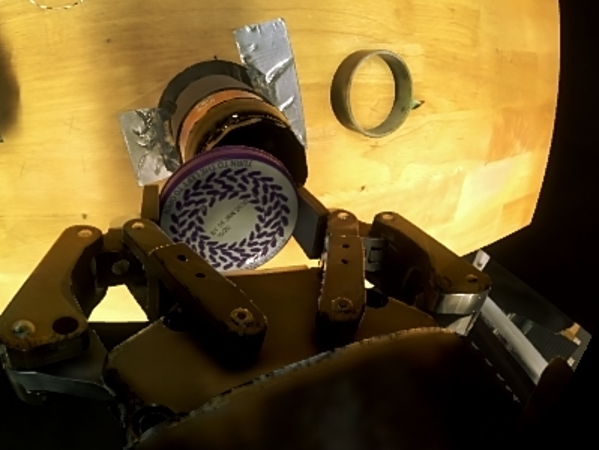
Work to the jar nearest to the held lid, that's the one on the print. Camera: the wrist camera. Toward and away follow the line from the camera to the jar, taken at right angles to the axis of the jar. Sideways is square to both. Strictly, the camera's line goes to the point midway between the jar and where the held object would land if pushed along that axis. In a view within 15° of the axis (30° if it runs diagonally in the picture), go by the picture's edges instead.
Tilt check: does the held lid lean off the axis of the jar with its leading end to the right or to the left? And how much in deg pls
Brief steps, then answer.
Leading end at (227, 212)
10 mm back along its center line: (231, 224)
If it were straight, that would be at (231, 223)
The difference has a component of 0.8 px to the left
At about 2.31 px/mm, that's 0.8 / 2.31 = 0.3 mm
Its back end leans asin(0.3 / 10) = 2° that way, so its leading end points to the right
Final answer: 2 degrees right
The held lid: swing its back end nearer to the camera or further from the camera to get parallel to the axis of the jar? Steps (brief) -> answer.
Leading end at (227, 212)
10 mm back along its center line: (231, 224)
If it were straight, that would be at (231, 223)
The difference has a component of 1.3 px further from the camera
At about 1.92 px/mm, that's 1.3 / 1.92 = 0.7 mm
Its back end leans asin(0.7 / 10) = 4° that way, so its leading end points nearer to the camera
Final answer: Nearer
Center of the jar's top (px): (256, 177)
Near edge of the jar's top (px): (231, 129)
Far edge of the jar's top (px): (276, 219)
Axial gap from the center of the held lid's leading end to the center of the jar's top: 22.6 mm
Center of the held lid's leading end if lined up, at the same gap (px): (268, 196)
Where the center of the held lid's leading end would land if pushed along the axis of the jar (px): (219, 191)
